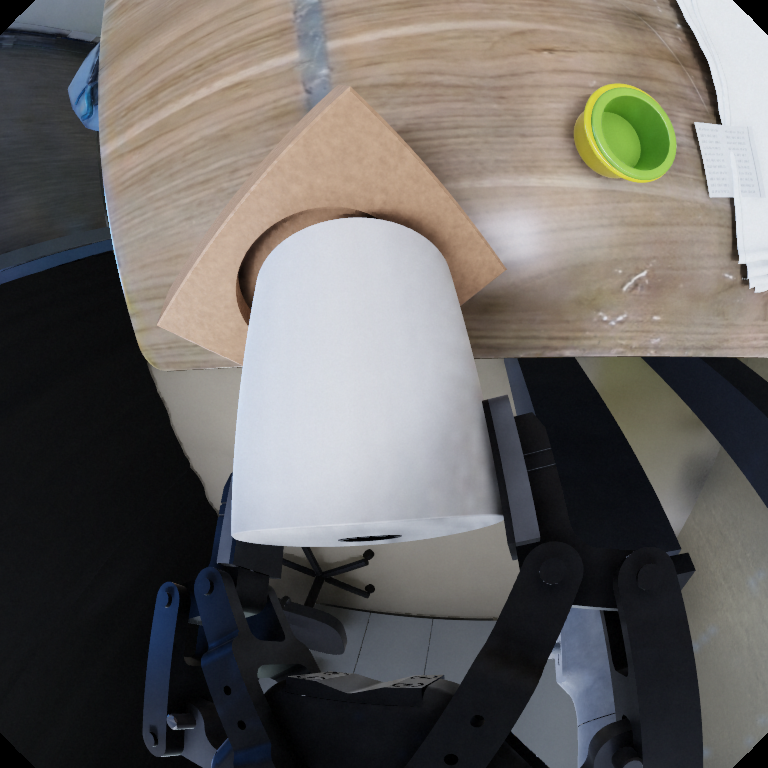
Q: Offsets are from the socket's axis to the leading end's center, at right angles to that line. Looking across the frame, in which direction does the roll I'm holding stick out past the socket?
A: To the right.
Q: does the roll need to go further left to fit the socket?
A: yes
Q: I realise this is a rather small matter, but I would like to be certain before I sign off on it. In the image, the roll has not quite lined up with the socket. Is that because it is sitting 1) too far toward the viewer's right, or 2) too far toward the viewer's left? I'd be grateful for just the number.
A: 1
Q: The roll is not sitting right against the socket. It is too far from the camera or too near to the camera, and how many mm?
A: Too near to the camera, by 3 mm.
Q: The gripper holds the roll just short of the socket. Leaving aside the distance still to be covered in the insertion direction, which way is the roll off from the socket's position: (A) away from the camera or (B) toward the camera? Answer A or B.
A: B
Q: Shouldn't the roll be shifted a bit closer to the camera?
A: No
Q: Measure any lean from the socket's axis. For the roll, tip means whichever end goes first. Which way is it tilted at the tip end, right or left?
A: right
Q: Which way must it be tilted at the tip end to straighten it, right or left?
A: left
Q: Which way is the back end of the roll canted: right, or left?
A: It's canted left.
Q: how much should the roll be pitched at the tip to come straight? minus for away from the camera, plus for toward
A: -10°
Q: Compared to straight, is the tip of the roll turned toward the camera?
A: Yes
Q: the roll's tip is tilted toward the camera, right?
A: yes
